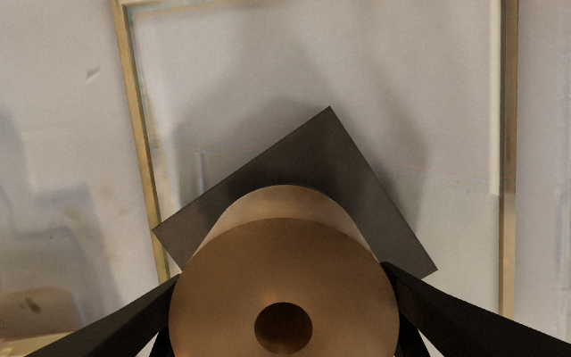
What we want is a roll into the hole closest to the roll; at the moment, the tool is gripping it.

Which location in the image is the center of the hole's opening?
(287, 249)

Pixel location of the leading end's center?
(285, 261)

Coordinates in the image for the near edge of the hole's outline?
(301, 183)

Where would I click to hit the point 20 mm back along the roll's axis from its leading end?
(284, 283)

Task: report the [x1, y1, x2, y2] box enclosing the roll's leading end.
[206, 184, 363, 332]

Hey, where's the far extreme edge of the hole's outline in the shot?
(274, 311)

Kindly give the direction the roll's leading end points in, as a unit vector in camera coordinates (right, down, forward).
[0.01, -0.17, 0.98]

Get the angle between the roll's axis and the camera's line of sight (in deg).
24

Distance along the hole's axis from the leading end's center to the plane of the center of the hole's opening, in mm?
22.6 mm

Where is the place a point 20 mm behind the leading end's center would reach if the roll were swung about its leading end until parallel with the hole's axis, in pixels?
(280, 283)

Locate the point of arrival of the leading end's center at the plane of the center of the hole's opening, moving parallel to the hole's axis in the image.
(289, 242)

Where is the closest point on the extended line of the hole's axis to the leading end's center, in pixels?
(283, 269)

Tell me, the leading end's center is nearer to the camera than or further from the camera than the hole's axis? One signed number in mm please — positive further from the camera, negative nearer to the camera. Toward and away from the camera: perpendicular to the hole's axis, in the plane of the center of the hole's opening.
-3.8

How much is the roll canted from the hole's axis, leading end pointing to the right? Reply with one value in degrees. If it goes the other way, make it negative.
-4

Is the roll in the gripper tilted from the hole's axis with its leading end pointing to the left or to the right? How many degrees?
4° left

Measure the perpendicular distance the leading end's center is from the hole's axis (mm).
3.8
